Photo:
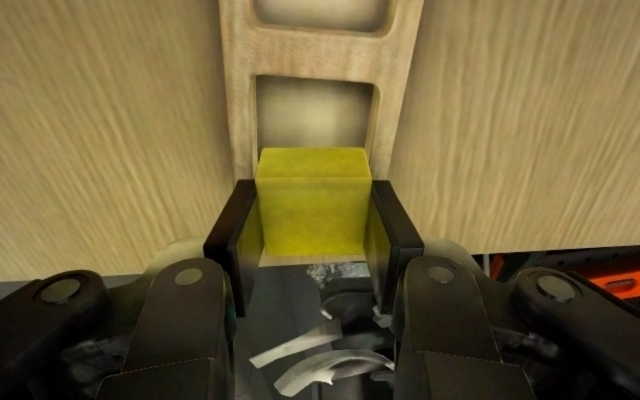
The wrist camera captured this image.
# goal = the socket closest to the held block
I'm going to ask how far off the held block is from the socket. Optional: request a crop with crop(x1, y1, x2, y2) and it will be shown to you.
crop(150, 30, 450, 330)
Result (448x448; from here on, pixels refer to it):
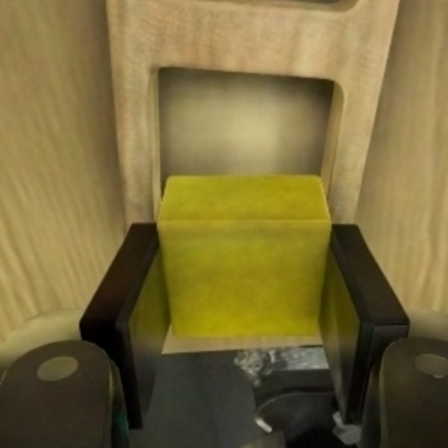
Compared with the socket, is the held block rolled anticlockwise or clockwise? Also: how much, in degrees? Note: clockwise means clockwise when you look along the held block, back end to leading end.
anticlockwise, 4°
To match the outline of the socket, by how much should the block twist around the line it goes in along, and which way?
Clockwise, 4°.
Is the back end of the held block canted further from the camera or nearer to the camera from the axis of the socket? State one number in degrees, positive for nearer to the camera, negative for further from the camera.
-6
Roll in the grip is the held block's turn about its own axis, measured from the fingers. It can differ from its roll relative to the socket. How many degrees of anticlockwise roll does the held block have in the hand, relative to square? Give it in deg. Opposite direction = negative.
1
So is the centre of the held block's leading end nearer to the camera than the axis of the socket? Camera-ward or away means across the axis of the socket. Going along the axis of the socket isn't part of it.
no
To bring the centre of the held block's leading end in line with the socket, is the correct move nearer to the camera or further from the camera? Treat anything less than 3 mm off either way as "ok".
nearer
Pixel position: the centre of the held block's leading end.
(244, 233)
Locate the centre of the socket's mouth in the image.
(243, 164)
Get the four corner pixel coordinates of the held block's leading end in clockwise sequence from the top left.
(166, 173), (320, 173), (308, 283), (180, 285)
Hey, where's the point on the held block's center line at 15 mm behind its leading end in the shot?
(244, 278)
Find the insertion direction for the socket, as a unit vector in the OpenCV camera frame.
[-0.02, -0.55, 0.84]
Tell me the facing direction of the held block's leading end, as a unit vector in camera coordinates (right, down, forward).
[-0.02, -0.63, 0.78]
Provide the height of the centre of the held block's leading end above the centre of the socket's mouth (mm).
6.2 mm
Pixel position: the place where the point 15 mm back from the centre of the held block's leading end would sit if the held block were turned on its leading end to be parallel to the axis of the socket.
(244, 272)
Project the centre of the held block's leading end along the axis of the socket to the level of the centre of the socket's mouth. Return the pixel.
(244, 220)
